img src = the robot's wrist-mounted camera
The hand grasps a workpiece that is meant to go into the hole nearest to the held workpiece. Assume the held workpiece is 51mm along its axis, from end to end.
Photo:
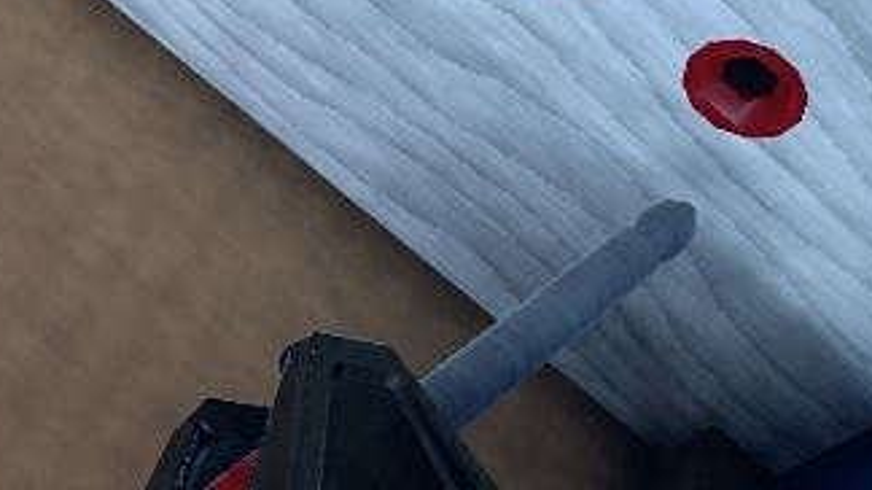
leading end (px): (688, 210)
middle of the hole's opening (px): (745, 89)
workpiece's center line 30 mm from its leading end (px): (459, 390)
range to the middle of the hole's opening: 17.7 cm
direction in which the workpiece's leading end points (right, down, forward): [0.57, -0.27, 0.77]
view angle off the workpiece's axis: 38.1 degrees
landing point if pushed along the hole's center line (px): (737, 80)
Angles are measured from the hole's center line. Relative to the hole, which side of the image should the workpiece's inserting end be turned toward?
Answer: Left
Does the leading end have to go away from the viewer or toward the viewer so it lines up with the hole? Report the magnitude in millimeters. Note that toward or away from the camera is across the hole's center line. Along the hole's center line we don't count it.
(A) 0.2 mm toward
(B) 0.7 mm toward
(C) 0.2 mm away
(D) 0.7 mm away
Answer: D
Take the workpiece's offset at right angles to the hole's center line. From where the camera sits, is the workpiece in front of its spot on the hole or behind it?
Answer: in front
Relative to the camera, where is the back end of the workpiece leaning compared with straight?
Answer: Toward the camera
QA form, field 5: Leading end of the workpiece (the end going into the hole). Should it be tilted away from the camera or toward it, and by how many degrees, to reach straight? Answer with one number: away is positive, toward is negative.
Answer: -12.0°
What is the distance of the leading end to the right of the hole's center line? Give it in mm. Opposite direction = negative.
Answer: -0.8
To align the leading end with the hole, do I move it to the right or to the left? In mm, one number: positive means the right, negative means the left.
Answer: 0.8
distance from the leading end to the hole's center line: 1.1 mm
